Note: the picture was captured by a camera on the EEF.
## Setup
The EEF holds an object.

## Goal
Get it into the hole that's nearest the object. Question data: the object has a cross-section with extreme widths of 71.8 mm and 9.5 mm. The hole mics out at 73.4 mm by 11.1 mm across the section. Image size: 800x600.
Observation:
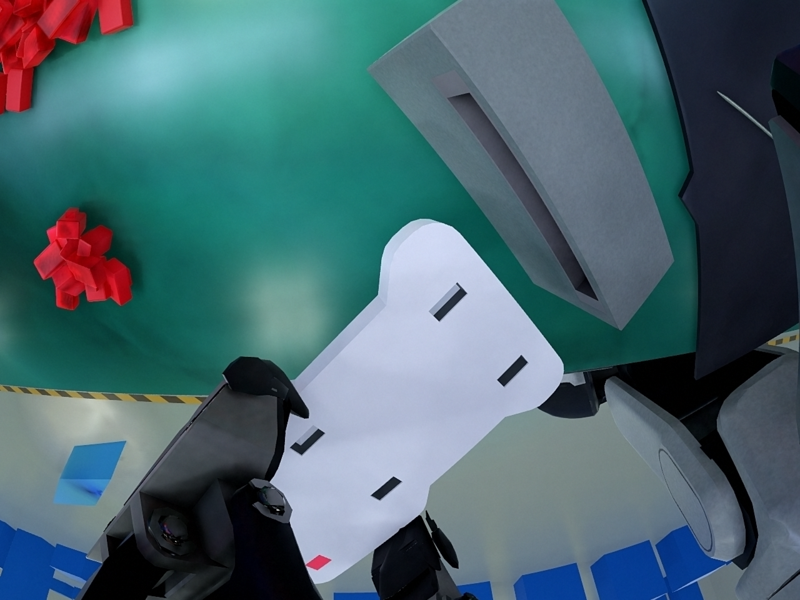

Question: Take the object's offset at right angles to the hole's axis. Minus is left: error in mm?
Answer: 11.4 mm
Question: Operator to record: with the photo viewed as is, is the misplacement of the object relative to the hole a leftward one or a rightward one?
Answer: Rightward
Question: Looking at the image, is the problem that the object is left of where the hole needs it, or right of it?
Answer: It's right of it.
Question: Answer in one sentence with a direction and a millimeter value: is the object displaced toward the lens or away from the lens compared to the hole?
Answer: It is displaced 13.4 mm away from the lens.
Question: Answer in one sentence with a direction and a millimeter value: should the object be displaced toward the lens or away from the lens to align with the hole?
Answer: It should be displaced 13.4 mm toward the lens.
